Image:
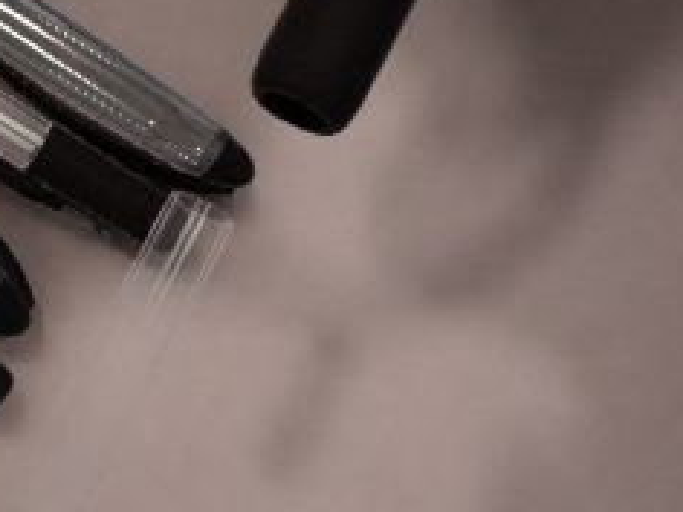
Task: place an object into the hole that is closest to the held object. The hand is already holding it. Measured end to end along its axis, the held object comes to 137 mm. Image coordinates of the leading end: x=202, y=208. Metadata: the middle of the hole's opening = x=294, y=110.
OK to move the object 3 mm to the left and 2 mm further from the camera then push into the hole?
No. That move goes the wrong way. Swing the object's tail end 8° further from the camera, pivoting on its leading end. Shift the object 3 mm to the right and 2 mm further from the camera. Then guide it straight in.
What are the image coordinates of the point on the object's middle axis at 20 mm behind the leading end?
x=84, y=437
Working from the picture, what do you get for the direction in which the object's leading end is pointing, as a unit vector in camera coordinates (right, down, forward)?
[0.45, -0.88, 0.18]
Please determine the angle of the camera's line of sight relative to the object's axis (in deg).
77°
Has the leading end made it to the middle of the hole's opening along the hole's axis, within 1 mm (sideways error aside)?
no
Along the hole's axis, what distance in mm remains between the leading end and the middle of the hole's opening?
11 mm
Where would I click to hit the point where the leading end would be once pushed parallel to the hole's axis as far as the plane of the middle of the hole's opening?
x=264, y=88
